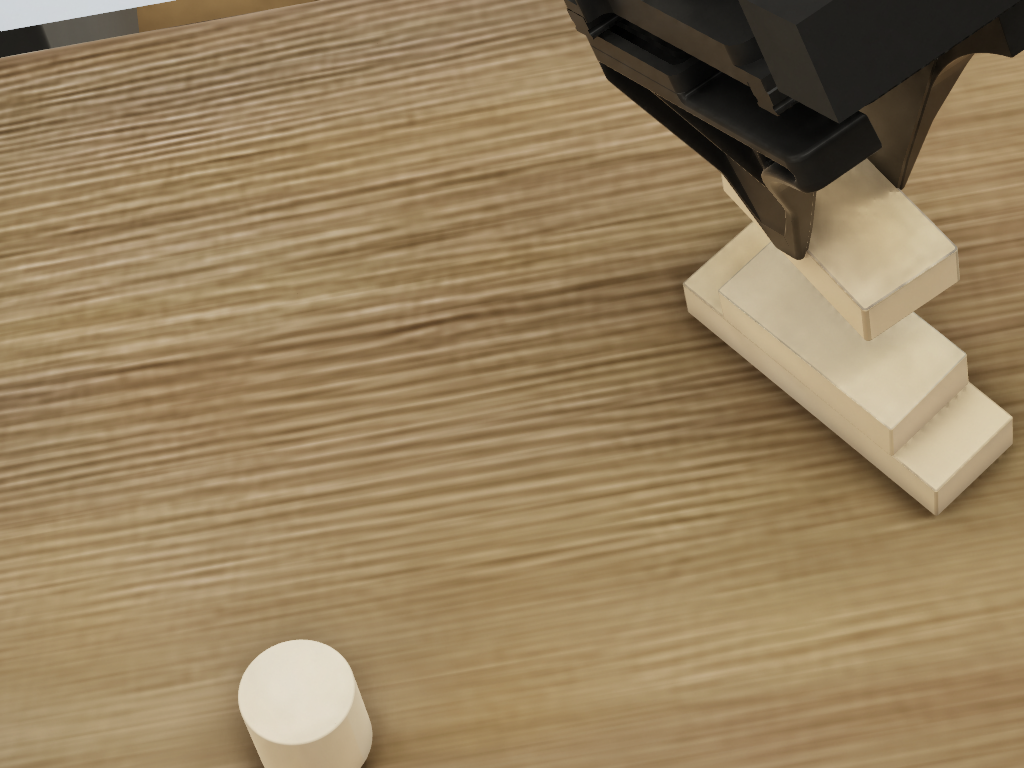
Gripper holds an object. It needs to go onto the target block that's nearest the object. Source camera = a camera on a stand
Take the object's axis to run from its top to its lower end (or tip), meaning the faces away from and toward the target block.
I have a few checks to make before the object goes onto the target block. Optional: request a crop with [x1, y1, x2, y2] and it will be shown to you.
[444, 0, 1024, 580]
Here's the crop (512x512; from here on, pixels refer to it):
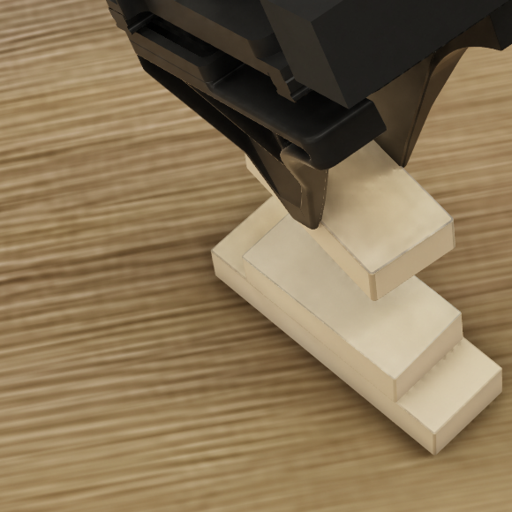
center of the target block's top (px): x=351, y=284
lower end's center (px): x=349, y=206
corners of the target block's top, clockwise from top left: x=239, y=256, x=310, y=191, x=465, y=313, x=394, y=381
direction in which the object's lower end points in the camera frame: [0.12, 0.53, 0.84]
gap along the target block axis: 25 mm
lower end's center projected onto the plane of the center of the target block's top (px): x=353, y=250
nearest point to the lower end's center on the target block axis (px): x=347, y=241
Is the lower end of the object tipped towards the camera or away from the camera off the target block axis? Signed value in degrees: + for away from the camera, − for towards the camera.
-3
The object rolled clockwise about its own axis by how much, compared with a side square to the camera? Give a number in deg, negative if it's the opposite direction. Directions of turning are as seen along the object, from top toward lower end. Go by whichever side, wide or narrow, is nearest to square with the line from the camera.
-33
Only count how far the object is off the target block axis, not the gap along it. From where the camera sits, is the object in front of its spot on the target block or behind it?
behind
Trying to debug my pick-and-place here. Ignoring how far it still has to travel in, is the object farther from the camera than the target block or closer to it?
Farther
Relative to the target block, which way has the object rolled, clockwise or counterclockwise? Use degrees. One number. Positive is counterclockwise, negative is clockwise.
-9
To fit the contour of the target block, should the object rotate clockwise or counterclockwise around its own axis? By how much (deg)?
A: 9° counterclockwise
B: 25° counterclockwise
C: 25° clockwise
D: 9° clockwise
A
